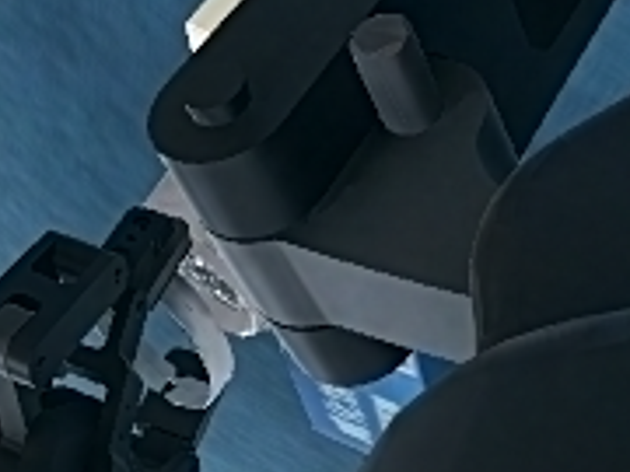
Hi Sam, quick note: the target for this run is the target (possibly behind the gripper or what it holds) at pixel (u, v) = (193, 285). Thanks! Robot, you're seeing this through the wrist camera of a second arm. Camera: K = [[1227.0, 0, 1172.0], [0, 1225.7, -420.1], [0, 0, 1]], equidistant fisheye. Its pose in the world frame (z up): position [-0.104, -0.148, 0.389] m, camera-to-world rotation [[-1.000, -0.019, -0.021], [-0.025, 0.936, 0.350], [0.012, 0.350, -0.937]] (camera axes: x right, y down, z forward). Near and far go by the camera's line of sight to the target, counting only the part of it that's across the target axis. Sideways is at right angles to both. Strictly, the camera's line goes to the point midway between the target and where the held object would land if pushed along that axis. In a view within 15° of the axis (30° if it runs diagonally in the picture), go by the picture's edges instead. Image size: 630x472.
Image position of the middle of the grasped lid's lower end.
(165, 312)
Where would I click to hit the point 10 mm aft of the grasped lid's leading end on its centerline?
(147, 329)
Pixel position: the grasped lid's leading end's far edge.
(145, 340)
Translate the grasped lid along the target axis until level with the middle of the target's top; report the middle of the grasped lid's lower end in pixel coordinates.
(186, 280)
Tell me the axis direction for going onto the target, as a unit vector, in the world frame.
[0.00, 0.00, -1.00]
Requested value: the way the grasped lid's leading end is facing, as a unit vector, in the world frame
[-0.02, 0.24, -0.97]
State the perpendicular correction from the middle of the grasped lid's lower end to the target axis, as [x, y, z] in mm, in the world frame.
[-2.5, 1.1, 0.0]
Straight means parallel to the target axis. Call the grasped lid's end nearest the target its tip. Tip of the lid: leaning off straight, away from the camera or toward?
Away
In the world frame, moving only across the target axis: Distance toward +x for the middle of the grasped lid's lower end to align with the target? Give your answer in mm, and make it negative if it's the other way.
-2.5
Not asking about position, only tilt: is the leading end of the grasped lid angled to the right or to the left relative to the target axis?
Right
